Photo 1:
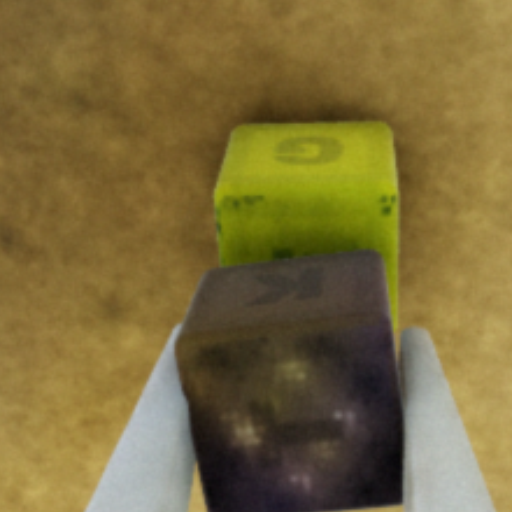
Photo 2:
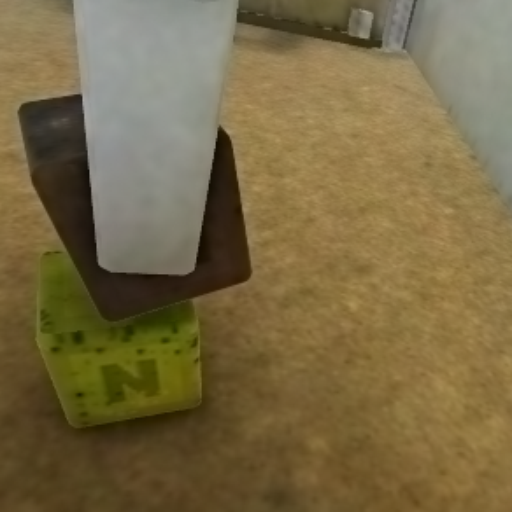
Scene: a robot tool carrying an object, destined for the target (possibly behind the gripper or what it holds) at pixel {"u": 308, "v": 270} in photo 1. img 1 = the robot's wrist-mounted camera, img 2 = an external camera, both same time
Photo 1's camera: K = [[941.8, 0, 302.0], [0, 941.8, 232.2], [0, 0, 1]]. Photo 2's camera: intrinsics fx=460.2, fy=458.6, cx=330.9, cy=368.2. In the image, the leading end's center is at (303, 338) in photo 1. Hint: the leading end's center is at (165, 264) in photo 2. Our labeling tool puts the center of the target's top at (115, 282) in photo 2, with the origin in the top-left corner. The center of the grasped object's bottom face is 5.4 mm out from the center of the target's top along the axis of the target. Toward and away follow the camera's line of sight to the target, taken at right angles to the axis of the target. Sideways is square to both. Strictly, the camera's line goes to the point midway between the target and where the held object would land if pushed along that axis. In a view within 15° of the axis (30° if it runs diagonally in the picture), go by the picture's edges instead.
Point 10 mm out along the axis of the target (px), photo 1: (306, 296)
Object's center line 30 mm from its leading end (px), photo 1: (296, 409)
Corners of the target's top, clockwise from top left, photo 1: (214, 193), (395, 190), (394, 341), (228, 342)
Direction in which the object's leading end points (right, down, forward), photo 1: [0.04, -0.31, 0.95]
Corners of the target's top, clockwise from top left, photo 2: (39, 248), (175, 242), (196, 319), (35, 336)
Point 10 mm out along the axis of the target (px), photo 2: (108, 249)
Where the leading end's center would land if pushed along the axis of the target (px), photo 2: (167, 281)
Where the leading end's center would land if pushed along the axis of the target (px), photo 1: (304, 323)
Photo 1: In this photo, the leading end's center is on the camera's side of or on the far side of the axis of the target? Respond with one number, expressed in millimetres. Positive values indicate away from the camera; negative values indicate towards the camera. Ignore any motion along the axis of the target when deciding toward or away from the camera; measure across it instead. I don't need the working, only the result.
12.9
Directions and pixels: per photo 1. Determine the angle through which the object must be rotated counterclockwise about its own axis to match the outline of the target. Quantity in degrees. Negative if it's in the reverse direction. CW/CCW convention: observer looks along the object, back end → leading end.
-6.4
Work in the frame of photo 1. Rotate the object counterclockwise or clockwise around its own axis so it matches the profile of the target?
Clockwise
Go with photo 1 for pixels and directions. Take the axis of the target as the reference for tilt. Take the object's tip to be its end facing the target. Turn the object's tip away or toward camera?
toward
